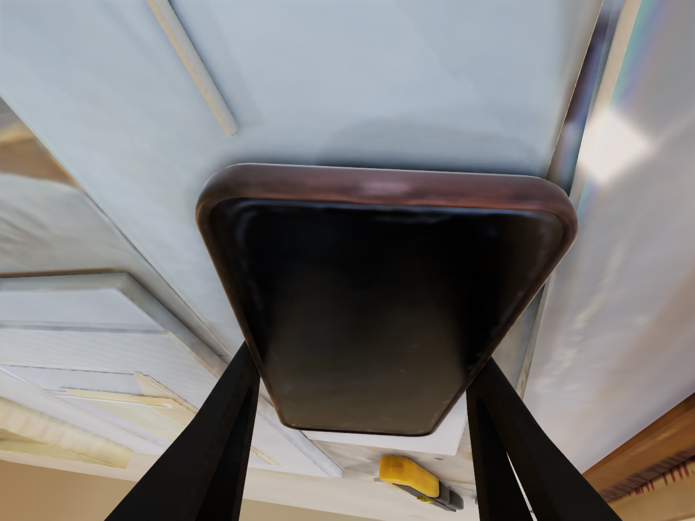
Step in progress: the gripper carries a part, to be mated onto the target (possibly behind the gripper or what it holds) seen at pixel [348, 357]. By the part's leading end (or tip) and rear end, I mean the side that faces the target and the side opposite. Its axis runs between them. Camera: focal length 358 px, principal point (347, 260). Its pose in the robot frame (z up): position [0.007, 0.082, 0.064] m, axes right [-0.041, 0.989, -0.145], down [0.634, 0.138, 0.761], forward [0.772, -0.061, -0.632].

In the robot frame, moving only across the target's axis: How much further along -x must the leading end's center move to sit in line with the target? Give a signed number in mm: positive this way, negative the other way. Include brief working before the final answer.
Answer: Move right ≈ -5.8 mm, along [0.00, 1.00, 0.00]
Move to the far side ≈ 20.9 mm, along [1.00, 0.00, 0.00]
x: -5.8 × 0.0 + 20.9 × 1.0 = 20.9 mm
Answer: -20.9
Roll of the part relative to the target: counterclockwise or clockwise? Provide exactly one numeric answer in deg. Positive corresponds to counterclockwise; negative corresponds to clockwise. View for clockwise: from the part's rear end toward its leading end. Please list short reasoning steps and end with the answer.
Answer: Across its leading end, its midline runs from (261, 341) to (470, 353)
Matched to the target, that would run from (266, 350) to (474, 344)
So it's rolled about 11° clockwise
Answer: -11
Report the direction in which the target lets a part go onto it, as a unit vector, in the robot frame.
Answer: [0.00, 0.00, -1.00]
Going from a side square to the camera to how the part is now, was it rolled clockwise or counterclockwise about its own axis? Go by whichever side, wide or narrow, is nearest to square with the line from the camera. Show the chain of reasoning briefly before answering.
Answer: Across its leading end, its midline runs from (261, 341) to (470, 353)
Square to the camera, that would run from (262, 343) to (472, 351)
So it's rolled about 3° clockwise
Answer: clockwise
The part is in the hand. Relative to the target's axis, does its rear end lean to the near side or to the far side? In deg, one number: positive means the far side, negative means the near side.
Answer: -1
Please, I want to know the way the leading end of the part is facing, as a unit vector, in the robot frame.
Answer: [0.01, -0.09, -1.00]
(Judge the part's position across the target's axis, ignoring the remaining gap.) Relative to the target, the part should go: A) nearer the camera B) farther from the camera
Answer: B
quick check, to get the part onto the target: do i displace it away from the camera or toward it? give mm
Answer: away from the camera, 20.9 mm
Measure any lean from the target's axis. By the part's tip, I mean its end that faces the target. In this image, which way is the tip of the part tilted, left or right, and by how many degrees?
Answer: Left, 5 degrees
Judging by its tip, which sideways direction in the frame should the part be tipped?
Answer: Right
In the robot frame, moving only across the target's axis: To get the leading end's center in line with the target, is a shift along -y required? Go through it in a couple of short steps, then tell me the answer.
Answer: Move right ≈ -5.8 mm, along [0.00, 1.00, 0.00]
Move to the far side ≈ 20.9 mm, along [1.00, 0.00, 0.00]
y: -5.8 × 1.0 + 20.9 × 0.0 = -5.8 mm
Answer: yes
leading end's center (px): (365, 347)
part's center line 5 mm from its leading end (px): (365, 361)
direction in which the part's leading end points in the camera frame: [0.05, -0.76, 0.64]
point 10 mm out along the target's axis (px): (344, 381)
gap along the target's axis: 4.9 mm
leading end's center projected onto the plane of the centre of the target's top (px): (367, 334)
